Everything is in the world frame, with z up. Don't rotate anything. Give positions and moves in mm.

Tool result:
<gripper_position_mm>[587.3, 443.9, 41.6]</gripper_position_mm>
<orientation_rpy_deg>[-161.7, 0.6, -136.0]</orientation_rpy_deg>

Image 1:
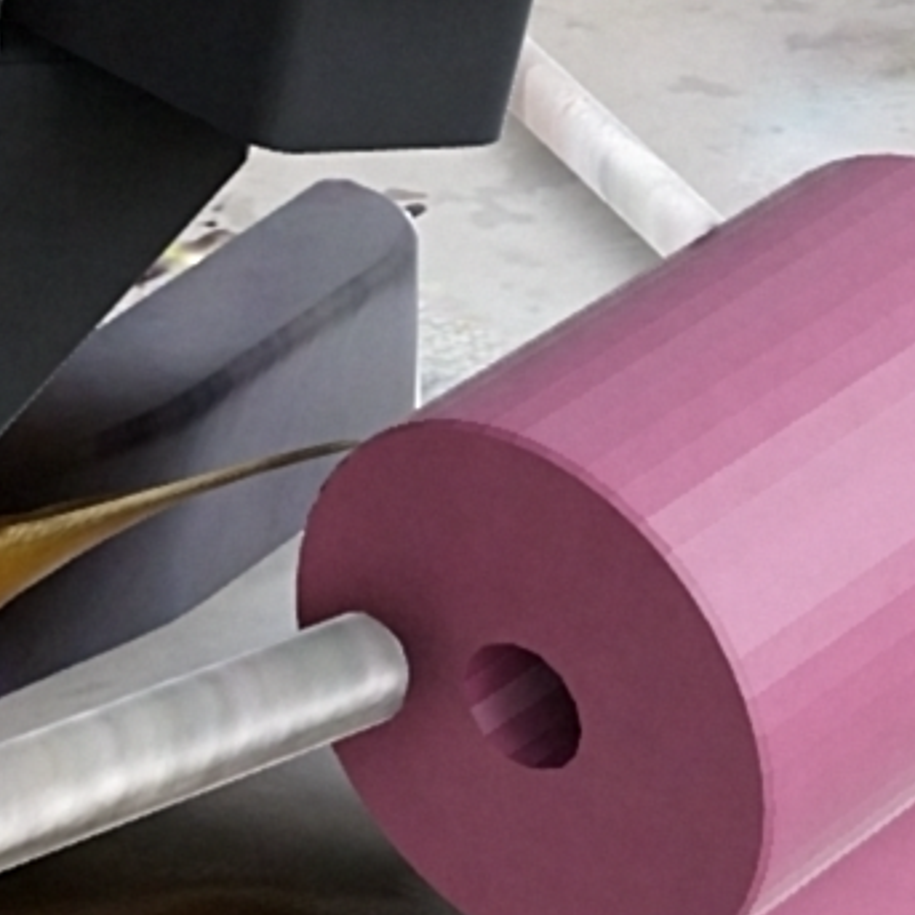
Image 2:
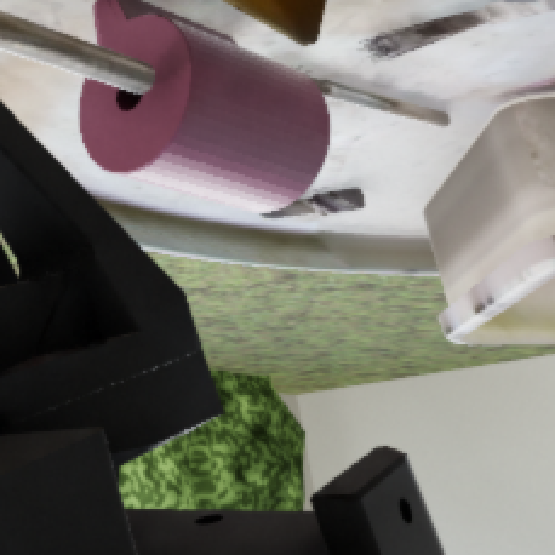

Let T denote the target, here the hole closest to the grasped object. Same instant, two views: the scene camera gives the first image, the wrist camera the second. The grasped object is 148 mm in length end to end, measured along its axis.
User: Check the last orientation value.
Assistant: [-161.7, 0.6, -136.0]
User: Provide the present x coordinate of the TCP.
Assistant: 587.3 mm
